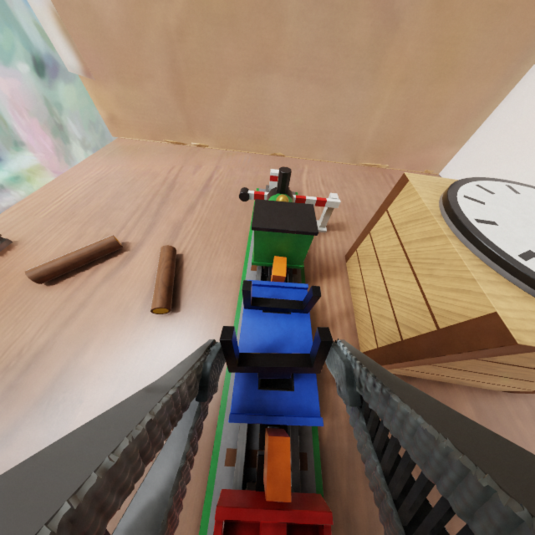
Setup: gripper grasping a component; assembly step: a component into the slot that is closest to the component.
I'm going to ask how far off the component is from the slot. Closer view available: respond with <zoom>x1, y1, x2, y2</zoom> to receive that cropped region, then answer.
<zoom>170, 290, 310, 430</zoom>
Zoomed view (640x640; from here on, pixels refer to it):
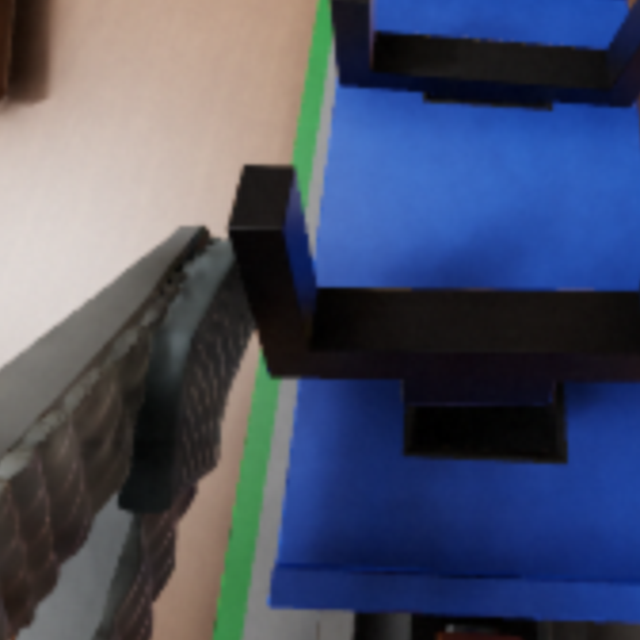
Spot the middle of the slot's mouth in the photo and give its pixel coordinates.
[485, 410]
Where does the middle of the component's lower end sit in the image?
[475, 379]
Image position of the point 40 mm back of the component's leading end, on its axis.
[483, 213]
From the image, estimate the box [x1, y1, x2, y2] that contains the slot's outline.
[410, 368, 560, 455]
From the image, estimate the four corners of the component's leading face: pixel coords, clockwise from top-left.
[407, 350], [542, 352], [547, 410], [404, 408]
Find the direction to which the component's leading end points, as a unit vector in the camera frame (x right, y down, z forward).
[0.00, 0.81, 0.58]
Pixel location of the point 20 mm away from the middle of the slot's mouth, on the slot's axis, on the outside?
[503, 405]
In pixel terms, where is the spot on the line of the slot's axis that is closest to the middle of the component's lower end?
[494, 408]
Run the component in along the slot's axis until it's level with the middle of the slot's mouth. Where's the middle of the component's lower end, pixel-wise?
[468, 383]
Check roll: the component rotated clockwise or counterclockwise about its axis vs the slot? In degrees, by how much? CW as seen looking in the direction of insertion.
Counterclockwise, 1°
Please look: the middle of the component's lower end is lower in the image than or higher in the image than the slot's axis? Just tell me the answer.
Higher
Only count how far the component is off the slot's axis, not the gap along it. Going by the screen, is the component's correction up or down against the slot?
The correction is down on the screen.
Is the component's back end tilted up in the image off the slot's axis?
Yes
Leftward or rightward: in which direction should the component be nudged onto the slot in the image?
Rightward
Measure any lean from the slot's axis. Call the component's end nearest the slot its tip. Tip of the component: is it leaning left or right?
Right.
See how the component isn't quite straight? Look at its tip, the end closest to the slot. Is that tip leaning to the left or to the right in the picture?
Right
